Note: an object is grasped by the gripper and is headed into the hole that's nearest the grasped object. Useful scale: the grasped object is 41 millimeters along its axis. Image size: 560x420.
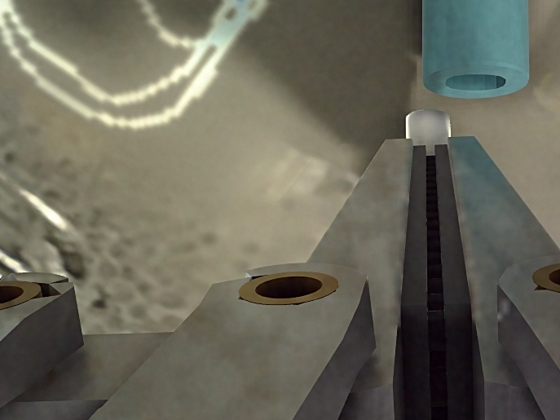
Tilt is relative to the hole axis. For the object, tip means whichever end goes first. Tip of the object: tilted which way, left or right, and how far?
2° to the left
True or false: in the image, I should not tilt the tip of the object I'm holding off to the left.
True
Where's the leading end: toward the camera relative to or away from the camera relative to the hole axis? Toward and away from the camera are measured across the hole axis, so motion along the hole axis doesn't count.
Away
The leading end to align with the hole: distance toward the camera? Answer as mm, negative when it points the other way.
+4.2
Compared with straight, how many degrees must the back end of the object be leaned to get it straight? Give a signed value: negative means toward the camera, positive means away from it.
+14°
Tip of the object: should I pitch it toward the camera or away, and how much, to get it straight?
Toward, 14°
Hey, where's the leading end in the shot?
(427, 117)
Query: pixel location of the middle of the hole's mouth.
(475, 82)
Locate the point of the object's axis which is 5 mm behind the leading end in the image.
(428, 141)
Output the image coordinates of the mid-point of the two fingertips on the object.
(432, 209)
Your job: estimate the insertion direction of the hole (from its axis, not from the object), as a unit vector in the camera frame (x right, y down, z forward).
[0.00, -0.99, 0.11]
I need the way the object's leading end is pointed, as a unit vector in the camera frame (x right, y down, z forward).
[-0.03, -0.94, 0.35]
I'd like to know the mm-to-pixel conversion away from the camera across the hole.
1.9
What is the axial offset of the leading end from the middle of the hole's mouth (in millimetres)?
4.8
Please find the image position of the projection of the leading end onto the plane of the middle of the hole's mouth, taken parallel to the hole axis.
(427, 90)
